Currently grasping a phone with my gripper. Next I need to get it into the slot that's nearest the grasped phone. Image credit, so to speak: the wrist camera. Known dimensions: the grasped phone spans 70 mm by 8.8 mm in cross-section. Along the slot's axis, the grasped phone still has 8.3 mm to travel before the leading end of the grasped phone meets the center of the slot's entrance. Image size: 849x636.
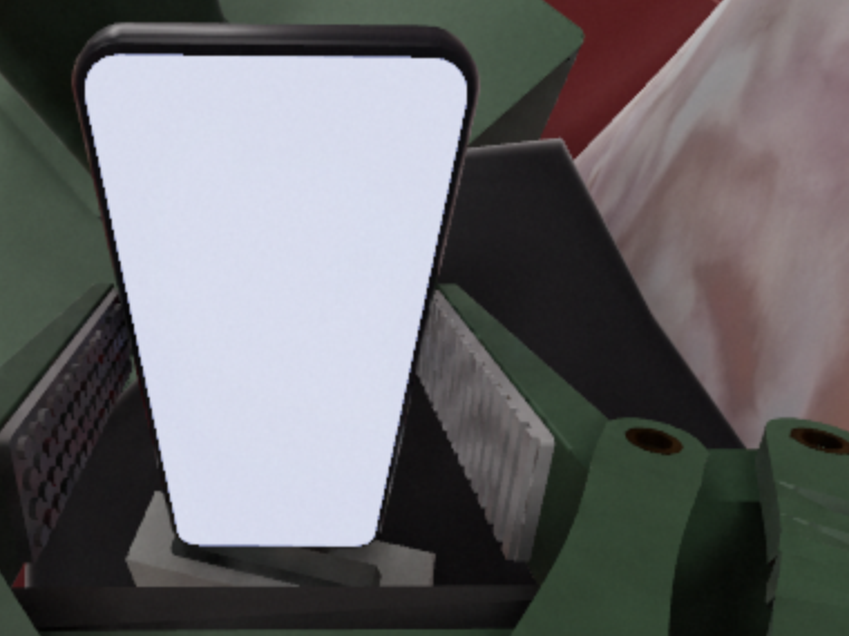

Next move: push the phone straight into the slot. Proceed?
No. Tilt the phone's tail end 3° towards the camera, pivoting on its leading end. Twist it 13° clockwise, as seen from its tail end. Shift the phone 4.1 mm towards the camera. Then push it straight in.
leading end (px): (276, 538)
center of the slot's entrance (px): (274, 560)
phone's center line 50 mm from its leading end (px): (276, 450)
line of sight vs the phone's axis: 30°
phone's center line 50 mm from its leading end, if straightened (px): (275, 457)
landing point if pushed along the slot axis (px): (276, 549)
